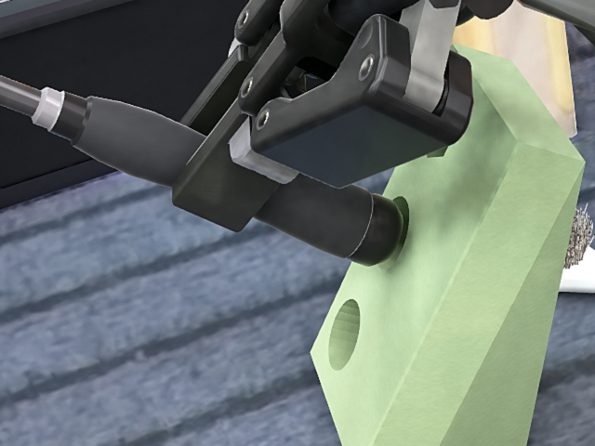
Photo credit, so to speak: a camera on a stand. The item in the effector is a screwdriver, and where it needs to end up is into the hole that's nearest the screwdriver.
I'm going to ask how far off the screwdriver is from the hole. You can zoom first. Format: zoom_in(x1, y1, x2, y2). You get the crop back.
zoom_in(270, 100, 510, 340)
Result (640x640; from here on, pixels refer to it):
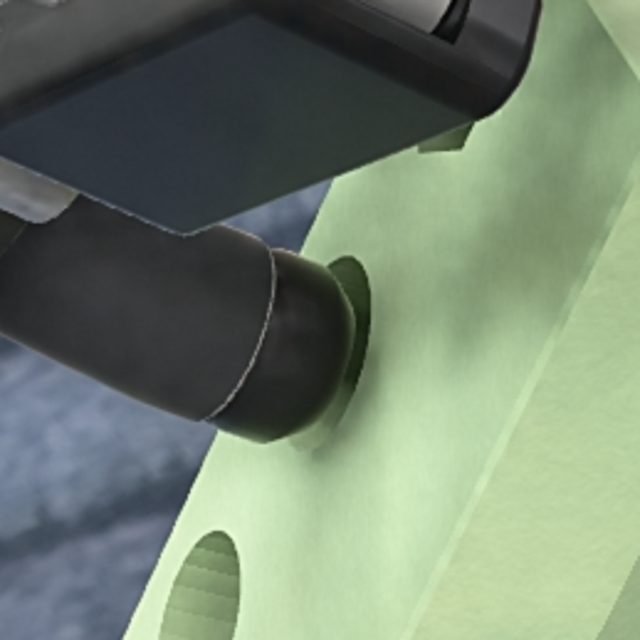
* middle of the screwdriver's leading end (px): (329, 369)
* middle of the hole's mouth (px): (324, 353)
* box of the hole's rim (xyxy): [279, 256, 371, 452]
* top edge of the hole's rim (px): (350, 255)
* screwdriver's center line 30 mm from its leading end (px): (88, 277)
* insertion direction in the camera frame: [0.91, 0.24, 0.34]
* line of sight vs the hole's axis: 67°
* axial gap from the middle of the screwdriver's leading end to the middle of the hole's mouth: 1.7 mm
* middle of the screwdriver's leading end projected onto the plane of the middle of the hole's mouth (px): (342, 372)
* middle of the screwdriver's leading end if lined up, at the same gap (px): (311, 350)

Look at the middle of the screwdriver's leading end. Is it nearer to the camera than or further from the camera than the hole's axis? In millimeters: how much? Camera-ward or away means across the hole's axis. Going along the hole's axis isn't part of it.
nearer, 6.2 mm

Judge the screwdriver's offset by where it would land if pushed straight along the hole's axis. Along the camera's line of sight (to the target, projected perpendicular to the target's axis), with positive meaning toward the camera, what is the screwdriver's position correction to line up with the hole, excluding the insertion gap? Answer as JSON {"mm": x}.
{"mm": -6.2}

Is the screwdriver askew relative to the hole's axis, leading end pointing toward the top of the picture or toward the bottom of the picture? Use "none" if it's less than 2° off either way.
down

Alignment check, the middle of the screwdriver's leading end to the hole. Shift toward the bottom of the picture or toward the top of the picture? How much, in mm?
up, 1.5 mm

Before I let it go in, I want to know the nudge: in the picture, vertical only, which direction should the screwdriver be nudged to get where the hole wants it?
Up
